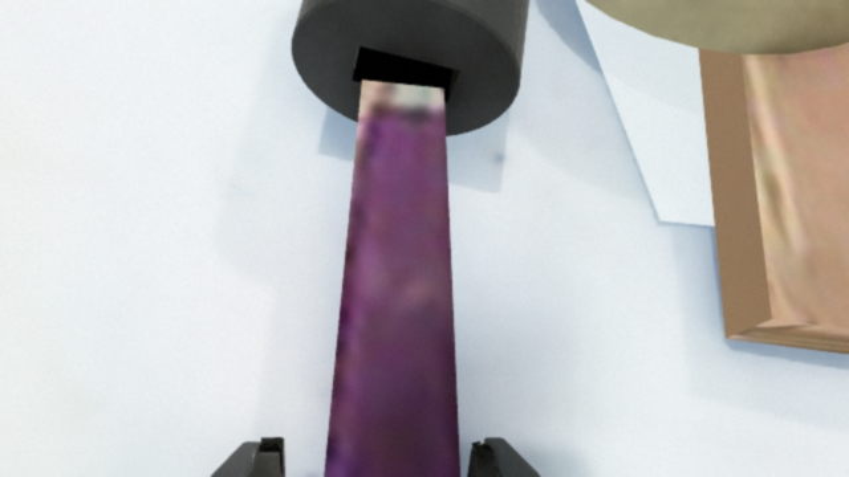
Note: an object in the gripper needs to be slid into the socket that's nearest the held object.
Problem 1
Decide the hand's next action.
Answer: Swing the object's tail end 8° left, pivoting on its leading end. Turn it 7° clockwise, as seen from its tail end. Move the object 3.2 mm towards the camera. Then push it straight in.
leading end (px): (401, 97)
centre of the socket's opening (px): (404, 75)
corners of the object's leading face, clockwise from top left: (361, 79), (444, 84), (439, 114), (362, 110)
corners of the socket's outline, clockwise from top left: (357, 45), (460, 70), (447, 103), (352, 80)
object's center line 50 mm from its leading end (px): (393, 386)
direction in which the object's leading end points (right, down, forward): [0.01, -0.91, 0.41]
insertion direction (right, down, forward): [0.15, -0.91, 0.40]
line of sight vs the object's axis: 55°
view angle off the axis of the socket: 54°
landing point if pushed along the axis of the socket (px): (404, 86)
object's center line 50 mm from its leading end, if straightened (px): (347, 383)
